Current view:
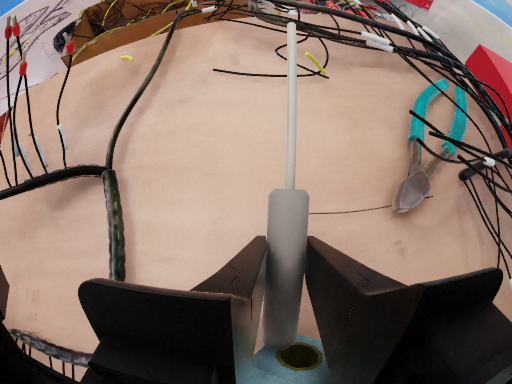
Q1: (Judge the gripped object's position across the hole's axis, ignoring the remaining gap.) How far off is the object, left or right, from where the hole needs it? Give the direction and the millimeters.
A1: 11 mm left
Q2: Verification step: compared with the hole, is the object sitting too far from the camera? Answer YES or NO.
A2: YES
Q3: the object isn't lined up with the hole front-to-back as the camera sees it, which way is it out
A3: back, away from the camera
